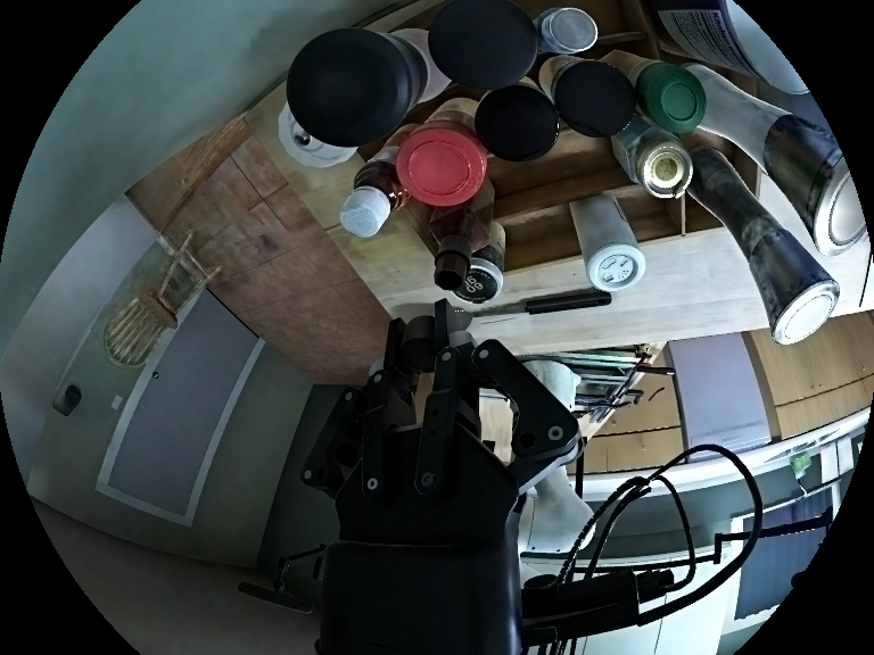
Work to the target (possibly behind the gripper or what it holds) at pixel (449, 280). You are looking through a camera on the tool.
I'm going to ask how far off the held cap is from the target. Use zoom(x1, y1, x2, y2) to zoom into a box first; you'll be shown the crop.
zoom(350, 240, 500, 390)
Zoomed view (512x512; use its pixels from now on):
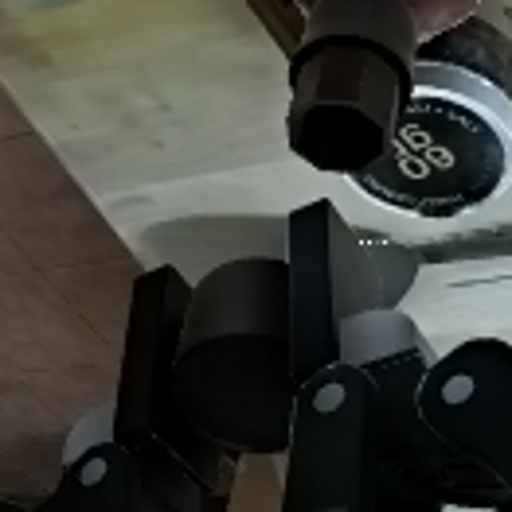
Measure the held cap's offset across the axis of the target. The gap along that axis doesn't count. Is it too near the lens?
No
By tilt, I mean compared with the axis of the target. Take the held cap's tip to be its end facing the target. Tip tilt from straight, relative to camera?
16.0° away from the camera.
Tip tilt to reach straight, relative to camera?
16.0° toward the camera.
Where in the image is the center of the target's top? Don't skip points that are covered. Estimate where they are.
x=338, y=137
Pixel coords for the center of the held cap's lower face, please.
x=263, y=317
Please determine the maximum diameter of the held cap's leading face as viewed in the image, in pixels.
151 px
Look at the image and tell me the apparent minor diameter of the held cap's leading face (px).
115 px
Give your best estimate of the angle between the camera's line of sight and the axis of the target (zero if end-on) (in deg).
45.7°
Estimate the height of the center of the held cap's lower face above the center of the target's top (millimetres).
43.2 mm
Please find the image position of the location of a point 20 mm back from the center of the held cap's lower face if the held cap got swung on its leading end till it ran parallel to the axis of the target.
x=239, y=417
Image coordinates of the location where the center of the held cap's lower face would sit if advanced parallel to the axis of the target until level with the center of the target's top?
x=308, y=141
